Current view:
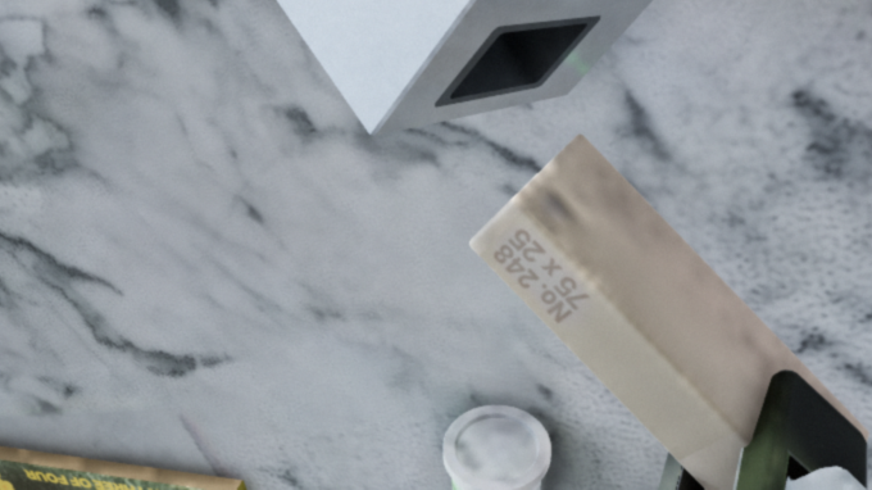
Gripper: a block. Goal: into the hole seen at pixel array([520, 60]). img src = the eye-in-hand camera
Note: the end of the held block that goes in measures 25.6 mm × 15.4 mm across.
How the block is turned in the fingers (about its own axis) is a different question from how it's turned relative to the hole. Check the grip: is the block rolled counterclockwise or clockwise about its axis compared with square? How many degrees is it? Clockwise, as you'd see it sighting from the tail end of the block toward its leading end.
Counterclockwise, 8°
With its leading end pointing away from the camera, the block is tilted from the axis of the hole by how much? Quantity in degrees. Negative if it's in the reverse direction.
-15
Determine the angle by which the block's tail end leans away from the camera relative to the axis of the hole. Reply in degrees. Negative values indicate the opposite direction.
15
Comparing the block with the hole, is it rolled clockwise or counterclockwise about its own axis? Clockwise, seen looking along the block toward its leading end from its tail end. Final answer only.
Counterclockwise
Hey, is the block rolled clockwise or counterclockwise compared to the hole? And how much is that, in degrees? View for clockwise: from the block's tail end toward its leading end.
Counterclockwise, 7°
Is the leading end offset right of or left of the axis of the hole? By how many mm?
Left, 12.6 mm
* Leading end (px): [524, 186]
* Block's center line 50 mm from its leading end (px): [728, 393]
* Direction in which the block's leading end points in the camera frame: [-0.70, -0.71, 0.01]
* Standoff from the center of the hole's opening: 19.0 mm
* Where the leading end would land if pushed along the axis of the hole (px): [463, 102]
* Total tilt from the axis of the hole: 16°
